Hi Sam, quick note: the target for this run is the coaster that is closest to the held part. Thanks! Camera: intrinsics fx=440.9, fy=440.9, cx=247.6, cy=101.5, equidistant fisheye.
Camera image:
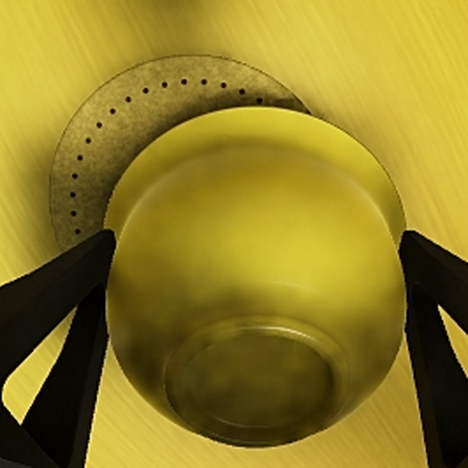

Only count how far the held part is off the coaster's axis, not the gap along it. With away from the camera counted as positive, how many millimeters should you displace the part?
-16.9 mm

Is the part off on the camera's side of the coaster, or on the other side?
the other side

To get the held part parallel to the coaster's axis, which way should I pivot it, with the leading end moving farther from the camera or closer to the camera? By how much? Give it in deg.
5° farther
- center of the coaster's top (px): (193, 206)
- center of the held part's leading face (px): (255, 259)
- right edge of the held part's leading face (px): (405, 227)
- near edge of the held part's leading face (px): (220, 108)
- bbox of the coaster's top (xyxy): [48, 53, 340, 339]
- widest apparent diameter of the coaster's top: 293 px
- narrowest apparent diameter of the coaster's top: 283 px
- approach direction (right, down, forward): [-0.12, 0.01, 0.99]
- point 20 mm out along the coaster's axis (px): (193, 222)
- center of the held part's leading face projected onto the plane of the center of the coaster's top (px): (249, 245)
